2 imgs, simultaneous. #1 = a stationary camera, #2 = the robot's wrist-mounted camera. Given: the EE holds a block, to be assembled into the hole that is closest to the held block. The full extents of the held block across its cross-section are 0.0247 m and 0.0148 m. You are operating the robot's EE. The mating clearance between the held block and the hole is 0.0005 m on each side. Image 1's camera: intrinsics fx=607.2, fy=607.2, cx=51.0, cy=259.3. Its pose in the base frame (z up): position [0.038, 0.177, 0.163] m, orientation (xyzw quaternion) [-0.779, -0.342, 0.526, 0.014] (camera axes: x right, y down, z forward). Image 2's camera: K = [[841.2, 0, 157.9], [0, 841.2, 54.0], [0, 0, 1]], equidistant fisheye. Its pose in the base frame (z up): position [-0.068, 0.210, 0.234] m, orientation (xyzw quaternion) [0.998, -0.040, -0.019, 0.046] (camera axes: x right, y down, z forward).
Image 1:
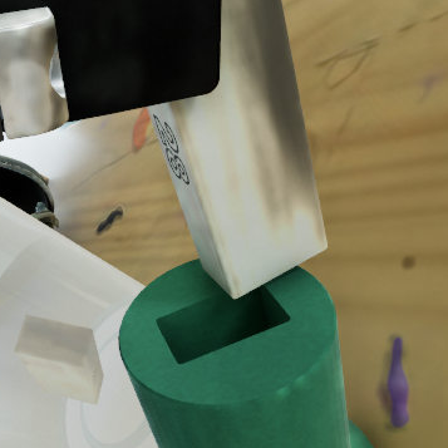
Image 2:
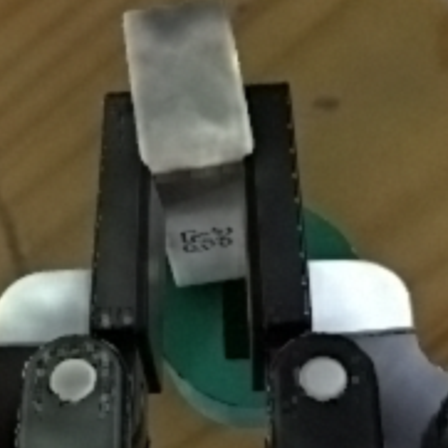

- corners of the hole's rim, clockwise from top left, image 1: [154, 319], [257, 277], [292, 319], [178, 365]
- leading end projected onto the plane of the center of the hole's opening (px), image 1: [264, 263]
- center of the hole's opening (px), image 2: [259, 299]
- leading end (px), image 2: [203, 227]
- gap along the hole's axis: 1.3 mm
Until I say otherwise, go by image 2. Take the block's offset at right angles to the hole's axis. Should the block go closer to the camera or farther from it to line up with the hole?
Closer
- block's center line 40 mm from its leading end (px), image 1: [223, 110]
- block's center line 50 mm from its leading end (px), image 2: [193, 146]
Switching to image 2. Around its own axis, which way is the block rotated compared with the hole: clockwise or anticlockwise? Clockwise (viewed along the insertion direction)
anticlockwise
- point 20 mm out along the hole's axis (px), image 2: [263, 274]
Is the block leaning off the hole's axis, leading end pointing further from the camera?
yes
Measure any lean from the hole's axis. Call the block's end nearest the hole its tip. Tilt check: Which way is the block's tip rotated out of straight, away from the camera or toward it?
The tip is rotated 3° away from the camera.
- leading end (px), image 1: [263, 259]
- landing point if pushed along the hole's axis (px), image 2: [203, 229]
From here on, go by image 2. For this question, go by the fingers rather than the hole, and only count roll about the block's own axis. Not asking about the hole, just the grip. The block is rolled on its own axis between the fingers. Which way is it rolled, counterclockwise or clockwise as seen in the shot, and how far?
Counterclockwise, 7°
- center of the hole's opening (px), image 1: [219, 319]
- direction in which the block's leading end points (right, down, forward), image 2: [0.08, 0.45, 0.89]
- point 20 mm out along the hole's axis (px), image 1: [201, 250]
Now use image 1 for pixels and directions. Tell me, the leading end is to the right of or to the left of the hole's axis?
right
